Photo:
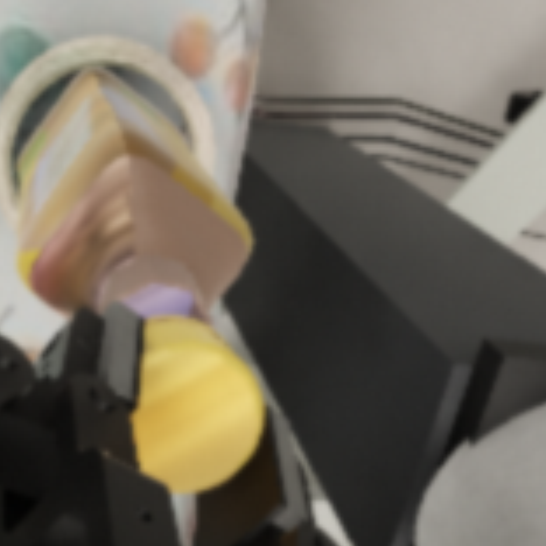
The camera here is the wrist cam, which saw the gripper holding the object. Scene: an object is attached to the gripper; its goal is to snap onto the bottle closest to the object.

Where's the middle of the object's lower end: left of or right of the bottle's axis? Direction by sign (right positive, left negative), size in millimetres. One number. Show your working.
Leading end at (164,390), bottle at (158,329)
Gap along the axis ≈ 35.0 mm
Pushed straight on, it lands at (146,330)
Its miss has a component of 11.3 px left
Scale that way ≈ 4.12 px/mm
Offset = 11.3 / 4.12 = 2.7 mm
Answer: -2.7
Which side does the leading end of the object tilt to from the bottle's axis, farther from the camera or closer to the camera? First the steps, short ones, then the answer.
If it were straight, the object would be seen about 27° from end-on
It's seen about 19° from end-on
Its back end leans 27 - 19 = 8° closer to the camera, so its leading end points farther from the camera
Answer: Farther
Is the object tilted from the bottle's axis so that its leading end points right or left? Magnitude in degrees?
7 degrees left
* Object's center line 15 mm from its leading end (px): (179,410)
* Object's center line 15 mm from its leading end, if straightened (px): (174,423)
